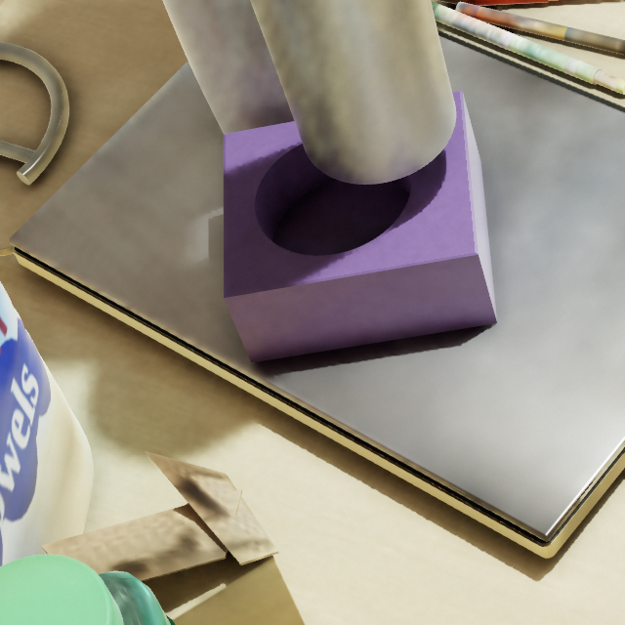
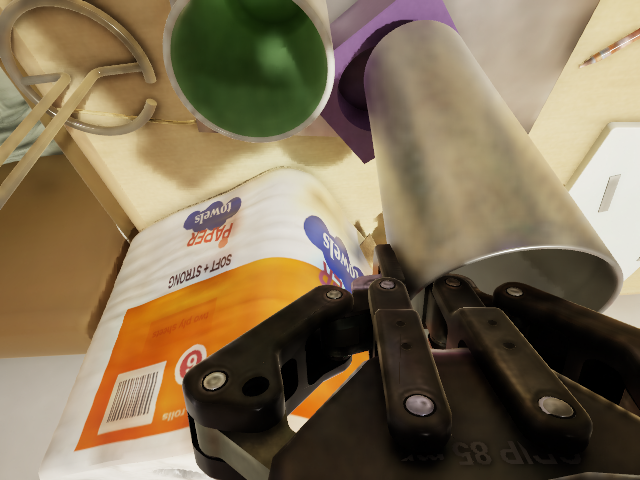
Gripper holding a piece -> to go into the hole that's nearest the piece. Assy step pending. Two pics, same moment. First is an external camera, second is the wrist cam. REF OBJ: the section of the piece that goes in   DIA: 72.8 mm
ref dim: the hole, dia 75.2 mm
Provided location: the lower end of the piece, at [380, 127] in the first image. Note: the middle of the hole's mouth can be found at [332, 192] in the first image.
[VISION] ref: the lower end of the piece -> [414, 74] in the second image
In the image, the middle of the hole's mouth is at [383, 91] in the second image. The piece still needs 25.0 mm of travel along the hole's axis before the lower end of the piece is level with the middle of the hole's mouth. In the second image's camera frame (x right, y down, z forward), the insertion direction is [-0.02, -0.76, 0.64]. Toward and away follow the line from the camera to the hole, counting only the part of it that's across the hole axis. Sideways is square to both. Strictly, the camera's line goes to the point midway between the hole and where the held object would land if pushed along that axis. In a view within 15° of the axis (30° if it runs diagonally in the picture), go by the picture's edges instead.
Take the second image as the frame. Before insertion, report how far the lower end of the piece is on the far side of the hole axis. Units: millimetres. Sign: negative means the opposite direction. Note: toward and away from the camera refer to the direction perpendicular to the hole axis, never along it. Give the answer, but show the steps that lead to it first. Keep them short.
The second image: leading end at [414, 74], hole at [383, 91]
The first image: leading end at [380, 127], hole at [332, 192]
Let g be the gap along the axis, d the offset away from the second image's camera, and s the offset to the right in the second image
s ≈ 24.6 mm
In the second image it looks -5.2 mm out along the axis: 0.5 g + 0.86 d - 0.06 s = -5.2
In the first image it looks 21.2 mm out along the axis: 0.68 g - 0.65 d - 0.33 s = 21.2
Solving: g = 25.1 mm, d = -18.9 mm
Answer: -18.9

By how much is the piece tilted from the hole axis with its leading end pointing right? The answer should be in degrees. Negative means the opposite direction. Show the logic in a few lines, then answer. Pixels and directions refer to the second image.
Leading end at [414, 74]
50 mm back along its center line: [428, 112]
If it were straight, that would be at [428, 112]
The difference has a component of 0.4 px right
At about 1.71 px/mm, that's 0.4 / 1.71 = 0.2 mm
Its tail end leans asin(0.2 / 50) = 0° that way
Answer: 0

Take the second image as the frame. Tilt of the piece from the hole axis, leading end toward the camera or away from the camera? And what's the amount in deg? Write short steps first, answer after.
Leading end at [414, 74]
50 mm back along its center line: [428, 112]
If it were straight, that would be at [428, 112]
The difference has a component of 0.4 px toward the camera
At about 1.35 px/mm, that's 0.4 / 1.35 = 0.3 mm
Its tail end leans asin(0.3 / 50) = 0° that way
Answer: 0 degrees

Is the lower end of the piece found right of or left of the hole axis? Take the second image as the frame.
Right

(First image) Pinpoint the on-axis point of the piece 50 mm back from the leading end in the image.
[357, 51]

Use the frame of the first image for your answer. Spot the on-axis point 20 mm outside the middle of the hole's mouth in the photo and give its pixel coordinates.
[322, 164]

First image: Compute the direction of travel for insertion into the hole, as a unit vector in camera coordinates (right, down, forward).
[0.23, 0.61, 0.76]

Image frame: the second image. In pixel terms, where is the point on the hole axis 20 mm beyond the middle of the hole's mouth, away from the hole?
[387, 105]

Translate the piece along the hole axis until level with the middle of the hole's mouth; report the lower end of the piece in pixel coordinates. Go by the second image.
[408, 57]

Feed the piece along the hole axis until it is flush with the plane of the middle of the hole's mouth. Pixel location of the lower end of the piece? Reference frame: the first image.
[391, 163]

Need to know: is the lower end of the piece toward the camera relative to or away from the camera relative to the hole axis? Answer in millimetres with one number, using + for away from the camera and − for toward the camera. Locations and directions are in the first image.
6.2
